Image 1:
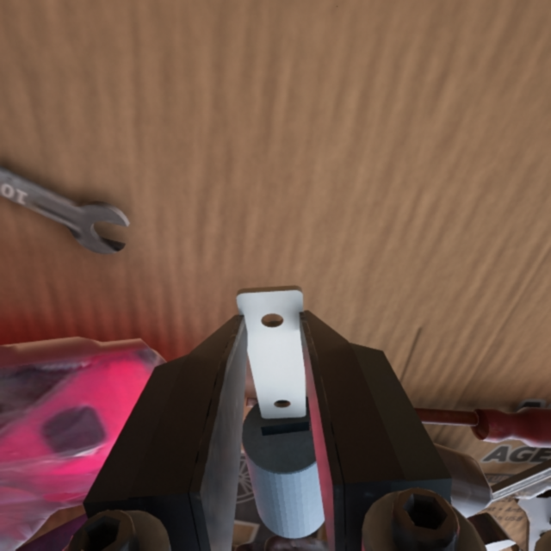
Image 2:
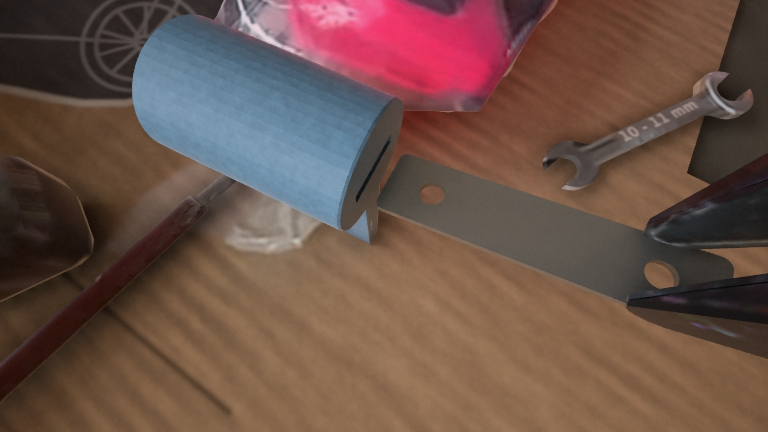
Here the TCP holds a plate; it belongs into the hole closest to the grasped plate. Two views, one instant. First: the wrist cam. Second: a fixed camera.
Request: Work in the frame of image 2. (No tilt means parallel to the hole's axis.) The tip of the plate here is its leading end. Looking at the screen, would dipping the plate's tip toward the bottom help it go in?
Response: No
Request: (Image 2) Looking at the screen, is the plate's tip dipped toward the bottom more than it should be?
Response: Yes
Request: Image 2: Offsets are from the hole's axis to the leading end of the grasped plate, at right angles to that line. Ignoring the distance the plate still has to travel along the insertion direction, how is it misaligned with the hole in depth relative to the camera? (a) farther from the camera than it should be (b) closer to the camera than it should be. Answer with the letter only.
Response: a
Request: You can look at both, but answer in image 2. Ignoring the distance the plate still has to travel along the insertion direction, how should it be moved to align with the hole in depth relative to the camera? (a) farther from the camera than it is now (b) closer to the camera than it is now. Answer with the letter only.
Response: b
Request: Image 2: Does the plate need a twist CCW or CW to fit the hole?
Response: It needs a 4.0° twist CCW.
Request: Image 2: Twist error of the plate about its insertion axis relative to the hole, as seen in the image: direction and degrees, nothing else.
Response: clockwise 4.0°
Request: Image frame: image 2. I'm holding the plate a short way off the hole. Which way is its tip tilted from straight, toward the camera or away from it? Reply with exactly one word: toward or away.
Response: away
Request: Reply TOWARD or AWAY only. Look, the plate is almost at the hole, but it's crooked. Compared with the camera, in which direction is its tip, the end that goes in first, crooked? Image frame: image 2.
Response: AWAY
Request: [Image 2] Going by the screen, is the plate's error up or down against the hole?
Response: The error is down on the screen.
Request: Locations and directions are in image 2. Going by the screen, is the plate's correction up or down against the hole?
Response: The correction is up on the screen.
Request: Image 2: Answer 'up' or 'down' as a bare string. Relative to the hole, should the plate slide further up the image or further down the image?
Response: up
